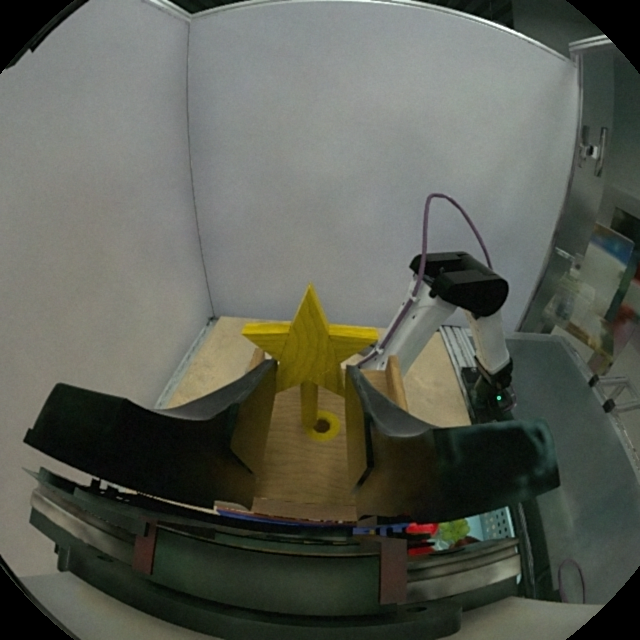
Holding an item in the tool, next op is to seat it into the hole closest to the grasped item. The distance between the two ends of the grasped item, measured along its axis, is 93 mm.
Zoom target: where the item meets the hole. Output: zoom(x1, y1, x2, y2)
zoom(240, 360, 340, 460)
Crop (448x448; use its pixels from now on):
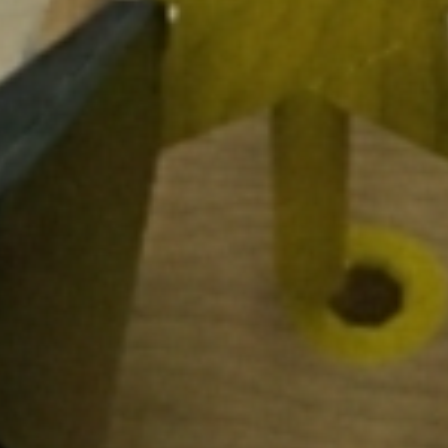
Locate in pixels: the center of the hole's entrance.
(365, 292)
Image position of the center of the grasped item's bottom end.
(311, 284)
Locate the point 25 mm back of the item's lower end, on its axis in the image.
(310, 157)
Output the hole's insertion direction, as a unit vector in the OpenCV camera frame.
[-0.02, 0.81, 0.58]
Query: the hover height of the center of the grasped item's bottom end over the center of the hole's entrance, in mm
3.4
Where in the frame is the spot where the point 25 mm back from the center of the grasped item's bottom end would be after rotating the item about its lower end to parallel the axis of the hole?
(310, 177)
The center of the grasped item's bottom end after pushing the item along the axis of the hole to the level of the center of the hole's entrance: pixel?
(311, 296)
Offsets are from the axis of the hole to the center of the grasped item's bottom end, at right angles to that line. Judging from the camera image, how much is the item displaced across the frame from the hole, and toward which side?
7.9 mm toward the left
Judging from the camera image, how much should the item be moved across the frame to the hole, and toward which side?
7.9 mm toward the right
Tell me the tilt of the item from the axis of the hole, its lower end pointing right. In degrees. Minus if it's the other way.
0.0
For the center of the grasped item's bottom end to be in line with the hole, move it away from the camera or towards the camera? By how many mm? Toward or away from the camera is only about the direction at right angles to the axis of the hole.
0.9 mm away
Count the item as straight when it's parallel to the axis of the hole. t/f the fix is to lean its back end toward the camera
true
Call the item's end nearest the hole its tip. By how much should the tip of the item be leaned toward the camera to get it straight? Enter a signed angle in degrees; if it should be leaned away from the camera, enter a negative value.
-8.2°
